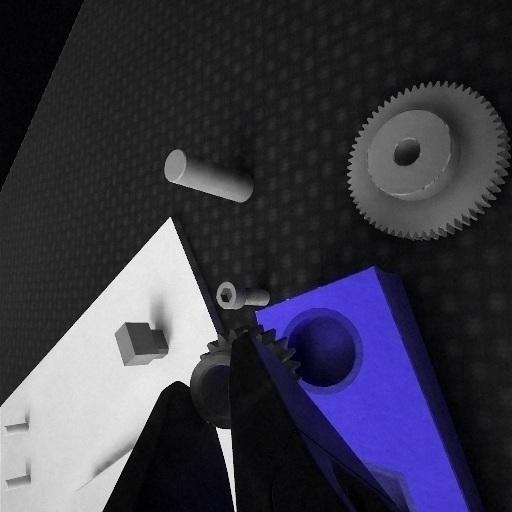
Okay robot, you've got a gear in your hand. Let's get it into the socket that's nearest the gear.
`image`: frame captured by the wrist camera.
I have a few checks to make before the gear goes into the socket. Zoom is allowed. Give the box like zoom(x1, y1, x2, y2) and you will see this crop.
zoom(170, 220, 420, 470)
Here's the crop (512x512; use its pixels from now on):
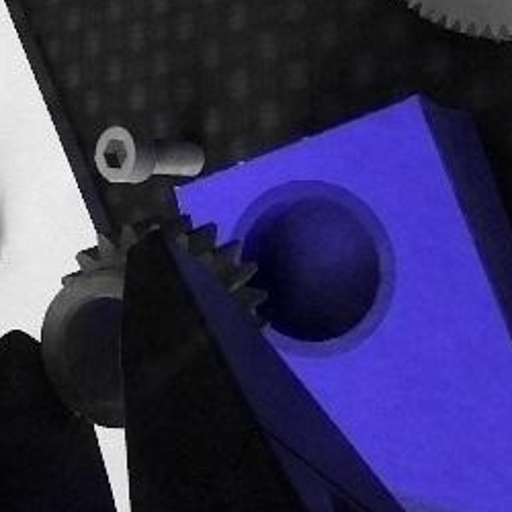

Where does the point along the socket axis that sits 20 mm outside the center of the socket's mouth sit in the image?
x=272, y=275

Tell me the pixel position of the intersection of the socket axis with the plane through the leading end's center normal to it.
x=176, y=294

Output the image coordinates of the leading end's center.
x=178, y=307

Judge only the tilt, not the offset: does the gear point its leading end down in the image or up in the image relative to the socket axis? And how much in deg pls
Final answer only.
up, 7°

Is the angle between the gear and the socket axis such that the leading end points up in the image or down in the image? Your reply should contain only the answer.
up

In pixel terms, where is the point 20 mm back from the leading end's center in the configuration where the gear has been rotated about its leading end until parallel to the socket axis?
x=98, y=326

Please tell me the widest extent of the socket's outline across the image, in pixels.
149 px

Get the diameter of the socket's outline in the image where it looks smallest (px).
138 px

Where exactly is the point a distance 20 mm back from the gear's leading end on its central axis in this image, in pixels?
x=110, y=349

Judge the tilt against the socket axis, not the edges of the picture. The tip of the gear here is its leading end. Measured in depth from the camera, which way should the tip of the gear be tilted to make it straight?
Toward the camera

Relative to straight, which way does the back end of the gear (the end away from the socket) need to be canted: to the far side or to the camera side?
Far side

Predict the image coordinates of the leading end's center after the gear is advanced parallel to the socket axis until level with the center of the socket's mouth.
x=309, y=276

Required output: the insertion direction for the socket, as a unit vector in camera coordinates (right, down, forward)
[0.40, 0.13, 0.91]

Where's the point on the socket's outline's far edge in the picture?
x=241, y=282

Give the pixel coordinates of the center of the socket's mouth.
x=307, y=267
